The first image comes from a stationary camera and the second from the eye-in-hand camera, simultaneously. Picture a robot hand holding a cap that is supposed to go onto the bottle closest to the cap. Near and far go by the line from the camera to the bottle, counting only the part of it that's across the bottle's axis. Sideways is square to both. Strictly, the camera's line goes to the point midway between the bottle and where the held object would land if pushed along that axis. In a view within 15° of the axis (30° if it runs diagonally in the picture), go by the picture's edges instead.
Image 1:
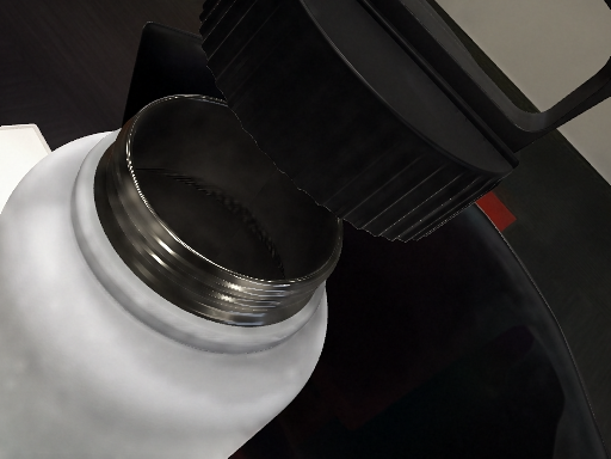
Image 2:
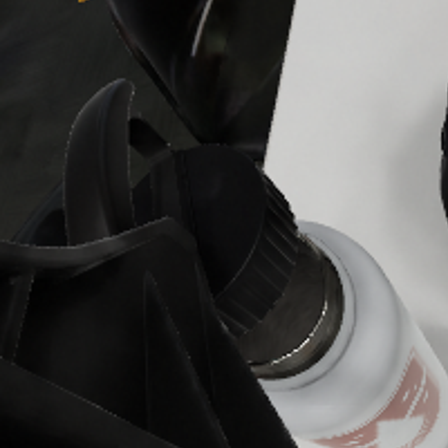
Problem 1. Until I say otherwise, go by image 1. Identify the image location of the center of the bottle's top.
(242, 182)

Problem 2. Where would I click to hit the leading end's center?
(328, 110)

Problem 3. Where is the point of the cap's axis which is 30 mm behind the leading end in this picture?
(431, 11)

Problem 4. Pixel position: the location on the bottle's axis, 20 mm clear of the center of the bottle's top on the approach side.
(286, 123)

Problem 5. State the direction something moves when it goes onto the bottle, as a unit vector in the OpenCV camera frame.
[-0.53, 0.59, 0.61]

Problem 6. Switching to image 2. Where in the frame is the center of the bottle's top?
(254, 289)

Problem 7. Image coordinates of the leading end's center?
(212, 255)

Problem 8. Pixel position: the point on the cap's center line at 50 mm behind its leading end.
(124, 185)

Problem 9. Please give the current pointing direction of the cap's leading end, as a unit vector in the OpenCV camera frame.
[0.62, 0.56, 0.54]

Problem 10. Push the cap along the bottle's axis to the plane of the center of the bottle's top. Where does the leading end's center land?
(241, 280)

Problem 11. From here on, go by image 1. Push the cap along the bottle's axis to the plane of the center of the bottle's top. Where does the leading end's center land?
(267, 188)

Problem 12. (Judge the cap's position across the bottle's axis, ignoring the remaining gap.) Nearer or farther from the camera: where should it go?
nearer

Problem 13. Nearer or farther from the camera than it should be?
farther

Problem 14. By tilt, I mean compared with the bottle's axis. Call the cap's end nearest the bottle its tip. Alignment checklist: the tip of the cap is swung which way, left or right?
left

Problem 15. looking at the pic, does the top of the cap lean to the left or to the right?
right

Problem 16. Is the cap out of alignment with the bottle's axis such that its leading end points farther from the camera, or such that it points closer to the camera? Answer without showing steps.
closer

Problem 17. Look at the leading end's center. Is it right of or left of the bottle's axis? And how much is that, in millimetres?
right, 5.5 mm

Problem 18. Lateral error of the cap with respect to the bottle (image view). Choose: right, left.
Right

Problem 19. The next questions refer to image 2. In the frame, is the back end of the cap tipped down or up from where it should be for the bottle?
up

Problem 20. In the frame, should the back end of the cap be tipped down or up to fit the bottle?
down

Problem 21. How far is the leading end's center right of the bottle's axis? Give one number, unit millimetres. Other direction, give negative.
-4.6

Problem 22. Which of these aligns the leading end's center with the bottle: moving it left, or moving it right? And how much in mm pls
right, 4.6 mm

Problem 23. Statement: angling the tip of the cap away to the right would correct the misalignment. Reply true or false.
false

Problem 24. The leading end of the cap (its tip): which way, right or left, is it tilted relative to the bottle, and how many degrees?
Right, 7°
